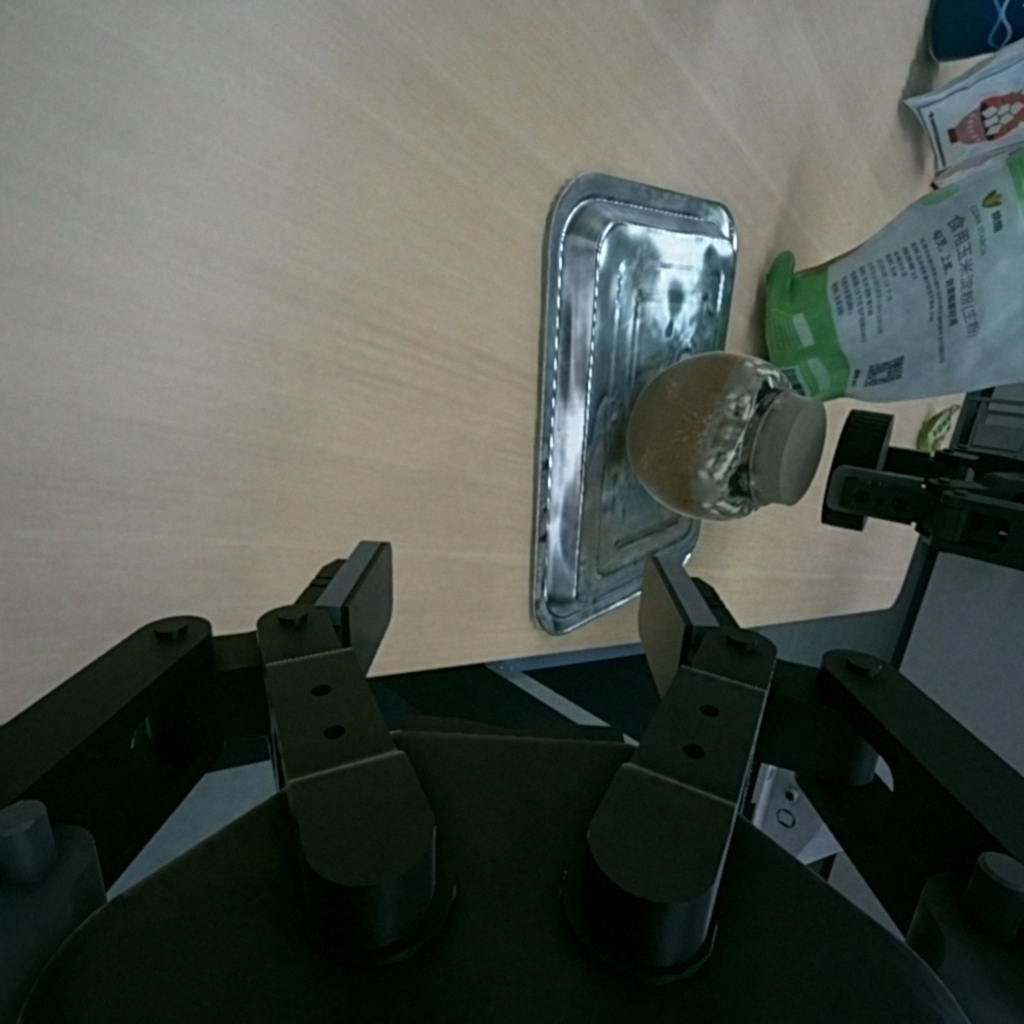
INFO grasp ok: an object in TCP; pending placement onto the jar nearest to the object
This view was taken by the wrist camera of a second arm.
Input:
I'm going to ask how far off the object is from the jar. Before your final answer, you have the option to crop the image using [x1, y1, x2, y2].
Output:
[730, 350, 940, 560]
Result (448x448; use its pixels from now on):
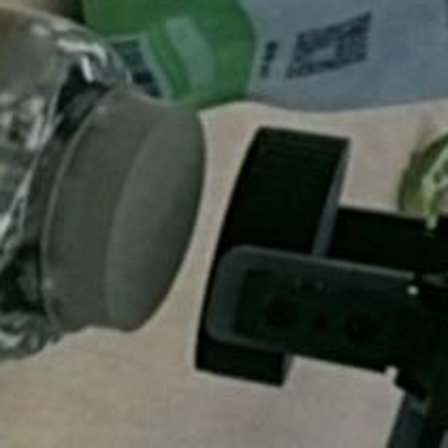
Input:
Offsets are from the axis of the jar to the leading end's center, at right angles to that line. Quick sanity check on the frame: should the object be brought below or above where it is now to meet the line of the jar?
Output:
Above
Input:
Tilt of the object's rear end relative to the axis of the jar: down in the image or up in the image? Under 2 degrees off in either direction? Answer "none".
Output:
none
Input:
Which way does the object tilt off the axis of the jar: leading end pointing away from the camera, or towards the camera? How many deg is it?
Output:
10 degrees towards
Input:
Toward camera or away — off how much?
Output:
34 mm away from the camera.
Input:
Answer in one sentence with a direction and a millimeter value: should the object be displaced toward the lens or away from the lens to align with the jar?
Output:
It should be displaced 34 mm toward the lens.
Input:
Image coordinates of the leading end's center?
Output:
(229, 250)
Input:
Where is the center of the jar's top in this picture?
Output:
(157, 221)
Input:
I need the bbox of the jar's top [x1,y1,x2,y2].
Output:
[105, 104, 206, 333]
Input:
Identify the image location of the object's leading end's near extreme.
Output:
(214, 247)
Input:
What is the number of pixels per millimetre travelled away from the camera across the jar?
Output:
1.5
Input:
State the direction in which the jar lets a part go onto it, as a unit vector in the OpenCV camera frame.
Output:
[-0.70, -0.26, 0.67]
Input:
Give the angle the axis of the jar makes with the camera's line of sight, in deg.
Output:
71
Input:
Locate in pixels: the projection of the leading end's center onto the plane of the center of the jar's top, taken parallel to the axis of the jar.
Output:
(199, 244)
